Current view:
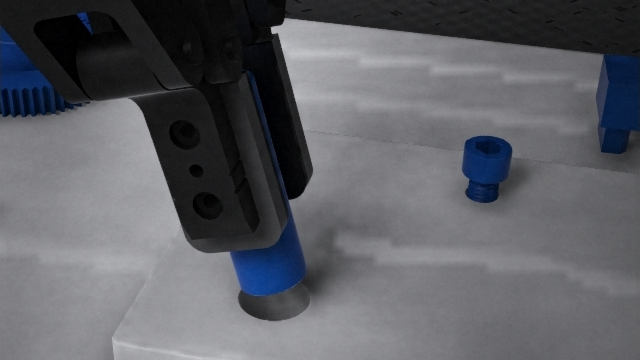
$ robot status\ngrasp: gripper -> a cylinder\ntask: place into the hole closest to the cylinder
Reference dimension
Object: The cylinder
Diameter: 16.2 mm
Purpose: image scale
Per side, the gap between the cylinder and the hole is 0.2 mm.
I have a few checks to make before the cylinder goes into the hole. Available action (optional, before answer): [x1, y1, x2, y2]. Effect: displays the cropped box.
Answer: [210, 240, 330, 360]
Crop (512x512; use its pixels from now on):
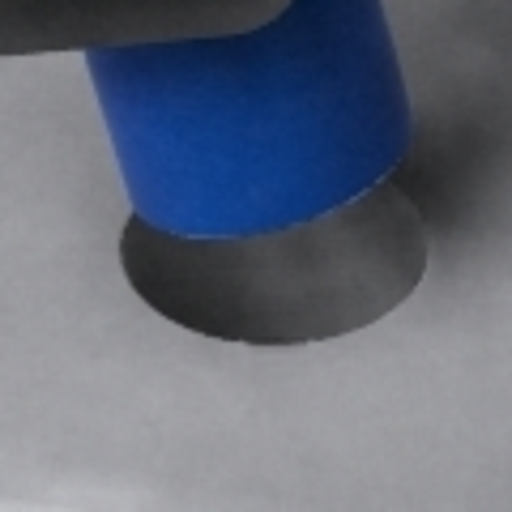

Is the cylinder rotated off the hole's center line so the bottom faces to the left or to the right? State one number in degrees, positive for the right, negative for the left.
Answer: 15

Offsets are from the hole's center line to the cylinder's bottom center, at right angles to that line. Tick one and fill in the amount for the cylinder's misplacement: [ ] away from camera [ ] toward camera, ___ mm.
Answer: Toward camera, 0.7 mm

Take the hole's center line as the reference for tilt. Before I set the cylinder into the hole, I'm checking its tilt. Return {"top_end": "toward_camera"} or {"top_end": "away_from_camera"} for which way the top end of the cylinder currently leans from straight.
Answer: {"top_end": "away_from_camera"}

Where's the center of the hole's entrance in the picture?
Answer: [275, 243]

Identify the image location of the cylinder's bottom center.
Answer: [273, 161]

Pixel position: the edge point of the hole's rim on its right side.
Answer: [428, 243]

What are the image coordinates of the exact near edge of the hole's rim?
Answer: [275, 342]

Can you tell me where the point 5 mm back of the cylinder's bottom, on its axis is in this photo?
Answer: [249, 83]

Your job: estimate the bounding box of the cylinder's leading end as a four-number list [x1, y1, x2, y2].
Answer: [130, 83, 417, 244]

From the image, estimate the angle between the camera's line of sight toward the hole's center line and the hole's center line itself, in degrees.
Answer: 52°

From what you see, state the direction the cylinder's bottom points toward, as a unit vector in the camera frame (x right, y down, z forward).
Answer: [0.23, 0.88, 0.41]

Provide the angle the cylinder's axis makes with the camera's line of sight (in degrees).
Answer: 62°

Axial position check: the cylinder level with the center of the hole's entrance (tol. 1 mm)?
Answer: no

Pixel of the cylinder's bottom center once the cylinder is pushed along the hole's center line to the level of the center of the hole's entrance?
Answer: [273, 251]

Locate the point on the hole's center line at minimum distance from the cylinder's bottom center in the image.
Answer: [275, 154]

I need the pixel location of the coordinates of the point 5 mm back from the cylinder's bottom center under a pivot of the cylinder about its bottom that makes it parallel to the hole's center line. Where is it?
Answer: [273, 87]

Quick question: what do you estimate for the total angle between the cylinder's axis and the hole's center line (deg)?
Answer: 16°
